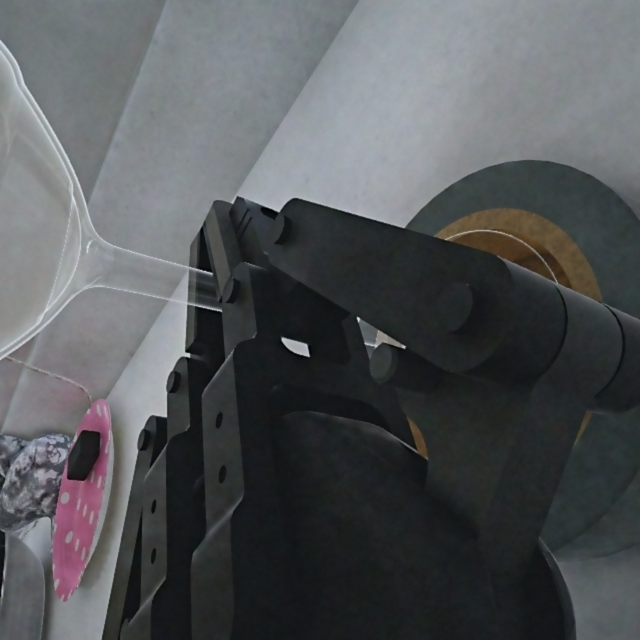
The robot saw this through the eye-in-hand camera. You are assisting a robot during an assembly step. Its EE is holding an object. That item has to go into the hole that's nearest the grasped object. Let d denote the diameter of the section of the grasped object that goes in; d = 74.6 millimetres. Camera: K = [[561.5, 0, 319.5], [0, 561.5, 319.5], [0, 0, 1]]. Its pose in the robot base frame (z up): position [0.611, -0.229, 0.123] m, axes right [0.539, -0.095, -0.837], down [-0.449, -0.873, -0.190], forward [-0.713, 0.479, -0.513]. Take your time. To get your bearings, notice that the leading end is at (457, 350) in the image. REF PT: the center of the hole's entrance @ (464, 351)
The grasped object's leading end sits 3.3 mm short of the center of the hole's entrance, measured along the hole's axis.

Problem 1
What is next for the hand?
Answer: It's lined up and straight, so push it straight in.
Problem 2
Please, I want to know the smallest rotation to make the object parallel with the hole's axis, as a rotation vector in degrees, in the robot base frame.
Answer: [-1, -1, 0]
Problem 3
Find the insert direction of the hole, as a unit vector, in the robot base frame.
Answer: [0.00, 0.00, -1.00]
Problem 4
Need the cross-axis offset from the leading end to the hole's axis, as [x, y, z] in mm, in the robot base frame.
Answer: [-0.1, 0.4, 0.0]
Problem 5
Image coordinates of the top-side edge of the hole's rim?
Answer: (493, 228)
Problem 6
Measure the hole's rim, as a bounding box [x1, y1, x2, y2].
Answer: [384, 228, 581, 481]
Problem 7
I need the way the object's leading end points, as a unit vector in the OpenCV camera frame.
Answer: [0.82, 0.19, 0.54]
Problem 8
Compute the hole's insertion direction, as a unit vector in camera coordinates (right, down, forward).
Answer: [0.84, 0.19, 0.51]
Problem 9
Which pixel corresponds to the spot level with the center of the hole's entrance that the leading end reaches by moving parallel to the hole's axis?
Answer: (465, 352)
